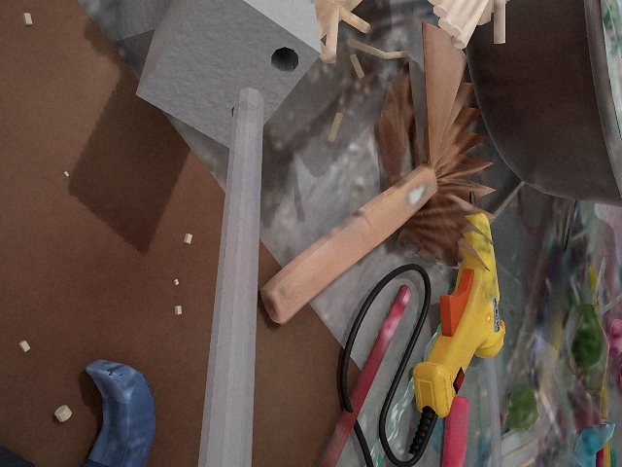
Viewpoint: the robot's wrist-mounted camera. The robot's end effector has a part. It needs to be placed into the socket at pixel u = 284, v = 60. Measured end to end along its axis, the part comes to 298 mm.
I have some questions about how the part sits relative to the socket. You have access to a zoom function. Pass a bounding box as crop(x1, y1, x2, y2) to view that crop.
crop(120, 0, 360, 240)
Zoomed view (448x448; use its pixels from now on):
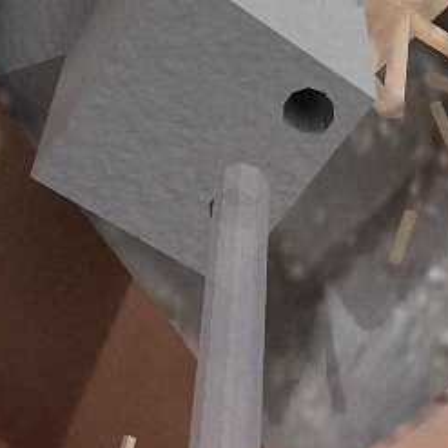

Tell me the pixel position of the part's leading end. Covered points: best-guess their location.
(242, 186)

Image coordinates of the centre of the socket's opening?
(308, 112)

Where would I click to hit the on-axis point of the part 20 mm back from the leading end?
(237, 271)

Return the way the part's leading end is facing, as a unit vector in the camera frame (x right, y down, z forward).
[-0.04, -0.65, 0.76]

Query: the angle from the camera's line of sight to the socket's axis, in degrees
26.0

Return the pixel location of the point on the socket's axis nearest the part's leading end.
(313, 216)

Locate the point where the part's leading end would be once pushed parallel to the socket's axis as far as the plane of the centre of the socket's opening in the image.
(246, 84)

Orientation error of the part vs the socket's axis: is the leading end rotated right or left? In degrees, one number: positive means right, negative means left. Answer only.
0.9

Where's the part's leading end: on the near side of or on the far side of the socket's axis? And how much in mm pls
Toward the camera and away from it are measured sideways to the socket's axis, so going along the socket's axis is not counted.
4.4 mm to the near side

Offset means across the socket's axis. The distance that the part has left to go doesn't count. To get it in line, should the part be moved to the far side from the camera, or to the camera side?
To the far side from the camera, 4.4 mm.

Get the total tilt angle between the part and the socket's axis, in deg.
0.9
